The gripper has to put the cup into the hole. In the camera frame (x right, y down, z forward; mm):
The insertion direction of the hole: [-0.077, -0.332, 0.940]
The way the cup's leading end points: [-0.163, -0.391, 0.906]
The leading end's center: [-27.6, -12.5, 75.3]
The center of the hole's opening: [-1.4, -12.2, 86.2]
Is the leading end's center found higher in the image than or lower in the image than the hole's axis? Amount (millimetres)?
higher, 3.8 mm
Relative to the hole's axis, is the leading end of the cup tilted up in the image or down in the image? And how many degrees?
up, 3.8 degrees
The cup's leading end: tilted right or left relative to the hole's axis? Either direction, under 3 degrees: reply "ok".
left
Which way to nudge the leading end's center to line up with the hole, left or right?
right
